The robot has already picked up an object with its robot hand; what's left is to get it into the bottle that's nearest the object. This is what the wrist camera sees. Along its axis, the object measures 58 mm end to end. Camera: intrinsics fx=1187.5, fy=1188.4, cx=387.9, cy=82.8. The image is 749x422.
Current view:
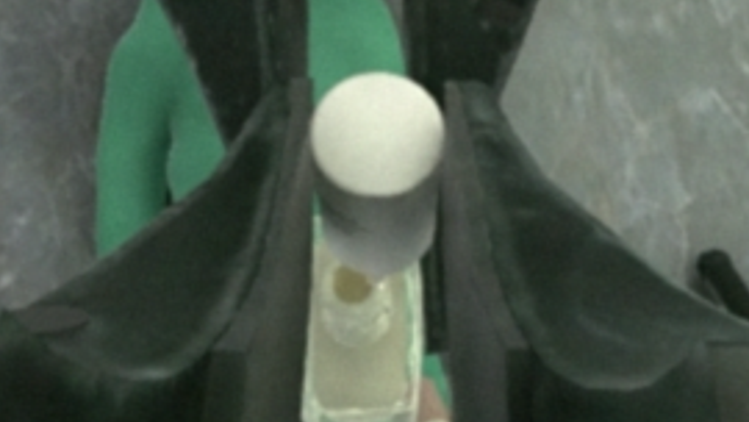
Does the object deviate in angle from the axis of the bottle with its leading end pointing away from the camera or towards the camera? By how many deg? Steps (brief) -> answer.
Leading end at (379, 277)
50 mm back along its center line: (377, 158)
If it were straight, that would be at (370, 133)
The difference has a component of 24.5 px towards the camera
At about 7.51 px/mm, that's 24.5 / 7.51 = 3.3 mm
Its upper end leans asin(3.3 / 50) = 4° that way, so its leading end points away from the camera
Final answer: Away, 4°
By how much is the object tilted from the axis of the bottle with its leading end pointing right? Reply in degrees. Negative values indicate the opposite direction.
-1
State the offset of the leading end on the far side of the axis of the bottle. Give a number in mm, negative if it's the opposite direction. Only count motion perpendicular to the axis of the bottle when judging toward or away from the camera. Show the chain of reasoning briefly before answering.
Leading end at (379, 277), bottle at (353, 281)
Gap along the axis ≈ 2.1 mm
Pushed straight in, it lands at (379, 282)
Its miss has a component of 2.6 px towards the camera
Scale that way ≈ 6.02 px/mm
Offset = 2.6 / 6.02 = 0.4 mm
Final answer: -0.4
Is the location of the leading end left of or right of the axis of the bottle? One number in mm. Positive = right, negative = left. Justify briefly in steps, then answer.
Leading end at (379, 277), bottle at (353, 281)
Gap along the axis ≈ 2.1 mm
Pushed straight in, it lands at (379, 282)
Its miss has a component of 26.1 px right
Scale that way ≈ 6.31 px/mm
Offset = 26.1 / 6.31 = 4.1 mm
Final answer: 4.1
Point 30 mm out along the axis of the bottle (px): (344, 206)
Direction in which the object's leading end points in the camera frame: [0.00, 0.43, 0.90]
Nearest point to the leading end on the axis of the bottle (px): (352, 277)
